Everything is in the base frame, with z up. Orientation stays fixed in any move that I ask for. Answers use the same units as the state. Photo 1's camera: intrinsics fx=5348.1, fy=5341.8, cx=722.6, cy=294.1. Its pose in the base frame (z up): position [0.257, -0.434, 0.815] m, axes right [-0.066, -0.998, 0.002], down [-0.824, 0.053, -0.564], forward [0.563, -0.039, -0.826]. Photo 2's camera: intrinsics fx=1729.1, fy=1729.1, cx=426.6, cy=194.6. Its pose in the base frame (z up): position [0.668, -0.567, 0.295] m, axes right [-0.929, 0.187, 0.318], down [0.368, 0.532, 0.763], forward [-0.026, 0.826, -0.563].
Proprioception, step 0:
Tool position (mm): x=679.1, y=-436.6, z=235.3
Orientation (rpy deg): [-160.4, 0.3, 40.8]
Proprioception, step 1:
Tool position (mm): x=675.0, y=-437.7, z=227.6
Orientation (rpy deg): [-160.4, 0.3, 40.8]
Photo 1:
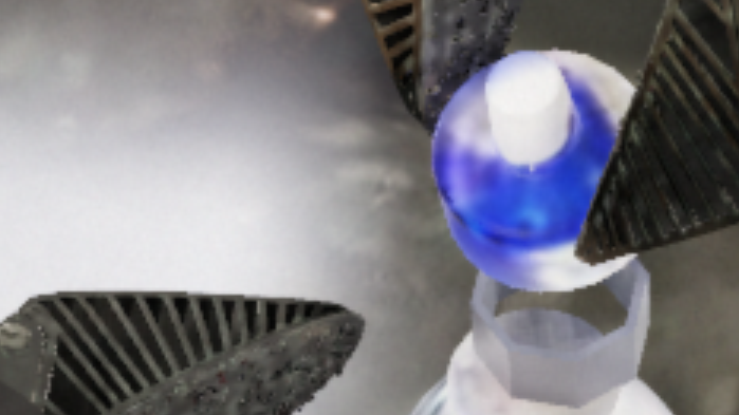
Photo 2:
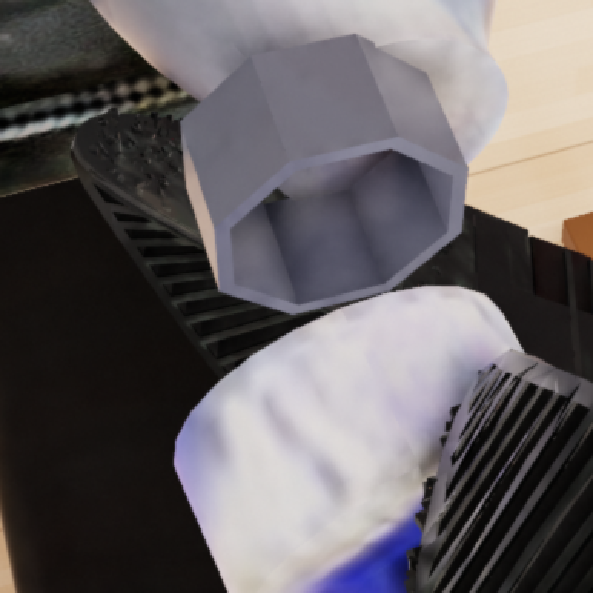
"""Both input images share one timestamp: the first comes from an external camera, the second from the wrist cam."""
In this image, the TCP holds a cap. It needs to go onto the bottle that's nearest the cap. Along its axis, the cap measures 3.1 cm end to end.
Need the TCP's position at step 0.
x=679.1, y=-436.6, z=235.3
